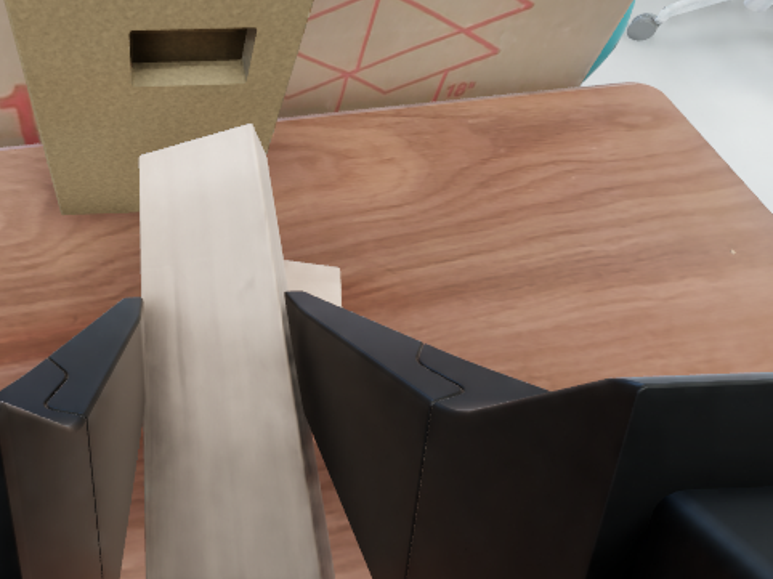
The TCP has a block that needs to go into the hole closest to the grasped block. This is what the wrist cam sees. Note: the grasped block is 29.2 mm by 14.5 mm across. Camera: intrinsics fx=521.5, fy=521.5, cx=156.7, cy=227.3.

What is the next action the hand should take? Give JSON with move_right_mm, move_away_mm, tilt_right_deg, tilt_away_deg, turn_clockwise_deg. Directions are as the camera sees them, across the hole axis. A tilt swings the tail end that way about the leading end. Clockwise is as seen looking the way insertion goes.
{"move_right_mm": 0.2, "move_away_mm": 0.1, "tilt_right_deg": 2, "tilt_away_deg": -1, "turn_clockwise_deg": 24}
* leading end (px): (202, 155)
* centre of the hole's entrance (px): (191, 58)
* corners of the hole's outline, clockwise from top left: (128, 30), (258, 27), (246, 83), (131, 87)
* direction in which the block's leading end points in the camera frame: [-0.03, -0.87, 0.49]
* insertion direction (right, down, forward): [-0.06, -0.86, 0.51]
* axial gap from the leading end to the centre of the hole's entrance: 35.1 mm
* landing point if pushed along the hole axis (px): (190, 58)
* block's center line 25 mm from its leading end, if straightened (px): (213, 241)
